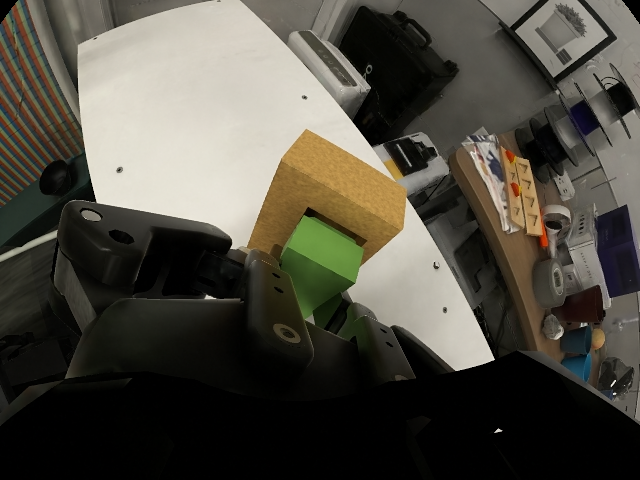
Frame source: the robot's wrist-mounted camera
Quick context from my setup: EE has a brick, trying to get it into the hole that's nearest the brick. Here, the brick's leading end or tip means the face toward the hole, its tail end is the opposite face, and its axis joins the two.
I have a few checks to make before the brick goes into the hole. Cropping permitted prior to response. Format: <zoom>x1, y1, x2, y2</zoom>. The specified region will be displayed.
<zoom>240, 140, 440, 340</zoom>
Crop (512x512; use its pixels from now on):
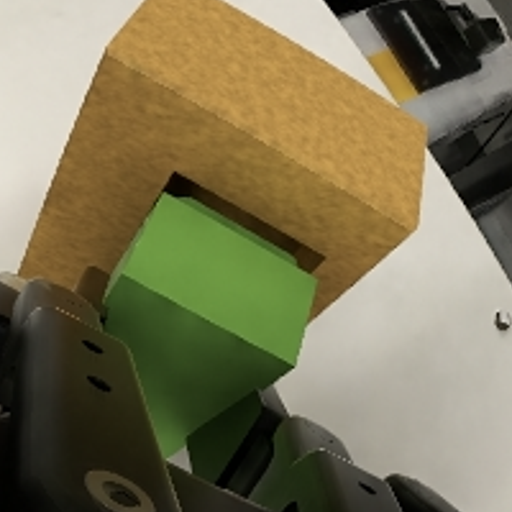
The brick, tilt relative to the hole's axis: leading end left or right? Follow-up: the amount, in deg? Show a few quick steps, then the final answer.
Leading end at (181, 299)
20 mm back along its center line: (150, 375)
If it were straight, that would be at (150, 374)
The difference has a component of 0.1 px left
At about 5.05 px/mm, that's 0.1 / 5.05 = 0.0 mm
Its tail end leans asin(0.0 / 20) = 0° that way
Answer: 0°
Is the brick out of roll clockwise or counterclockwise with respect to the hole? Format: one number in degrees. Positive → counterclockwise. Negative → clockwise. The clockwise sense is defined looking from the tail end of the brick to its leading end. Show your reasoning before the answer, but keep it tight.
Across its leading end, its midline runs from (127, 269) to (235, 327)
Matched to the hole, that would run from (127, 269) to (235, 327)
So it's rolled about 0°
Answer: 0
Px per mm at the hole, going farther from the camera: 2.7
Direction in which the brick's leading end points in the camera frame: [0.29, -0.72, 0.63]
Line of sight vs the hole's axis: 54°
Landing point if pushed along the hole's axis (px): (184, 292)
